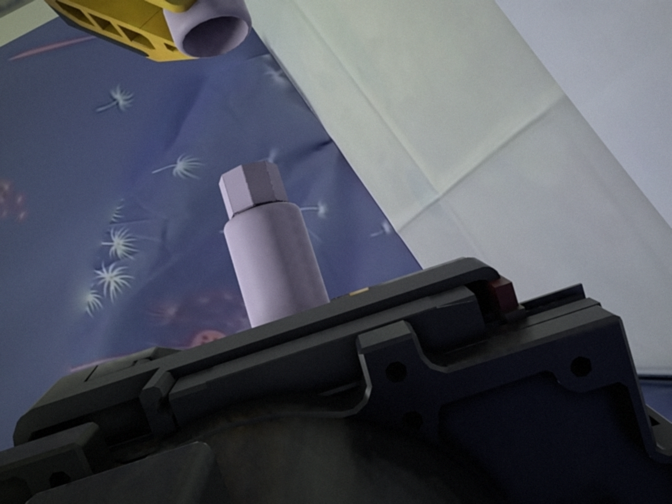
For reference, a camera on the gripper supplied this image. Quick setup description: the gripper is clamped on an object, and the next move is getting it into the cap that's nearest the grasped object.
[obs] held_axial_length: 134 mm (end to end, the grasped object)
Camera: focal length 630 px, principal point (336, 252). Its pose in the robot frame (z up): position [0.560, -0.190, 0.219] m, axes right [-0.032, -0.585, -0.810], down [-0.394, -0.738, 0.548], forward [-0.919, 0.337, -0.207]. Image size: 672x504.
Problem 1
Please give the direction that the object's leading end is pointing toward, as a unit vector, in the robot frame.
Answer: [0.21, 0.93, -0.30]
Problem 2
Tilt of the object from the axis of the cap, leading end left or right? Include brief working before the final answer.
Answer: Leading end at (247, 174)
30 mm back along its center line: (279, 276)
If it were straight, that would be at (285, 274)
The difference has a component of 6.4 px left
At about 3.75 px/mm, that's 6.4 / 3.75 = 1.7 mm
Its tail end leans asin(1.7 / 30) = 3° that way, so its leading end points right
Answer: right
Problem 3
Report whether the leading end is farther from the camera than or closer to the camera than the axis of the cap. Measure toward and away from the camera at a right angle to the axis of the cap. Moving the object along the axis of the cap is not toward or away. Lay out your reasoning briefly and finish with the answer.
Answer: Leading end at (247, 174), cap at (215, 37)
Gap along the axis ≈ 35.0 mm
Pushed straight in, it lands at (206, 63)
Its miss has a component of 21.8 px farther from the camera
Scale that way ≈ 1.89 px/mm
Offset = 21.8 / 1.89 = 11.5 mm
Answer: farther
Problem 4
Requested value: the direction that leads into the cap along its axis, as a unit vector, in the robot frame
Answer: [0.23, 0.94, -0.25]
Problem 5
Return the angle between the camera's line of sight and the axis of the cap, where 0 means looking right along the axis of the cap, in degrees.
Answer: 60
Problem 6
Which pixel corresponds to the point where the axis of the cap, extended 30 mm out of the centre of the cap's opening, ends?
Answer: (253, 137)
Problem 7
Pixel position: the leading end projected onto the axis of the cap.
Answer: (259, 154)
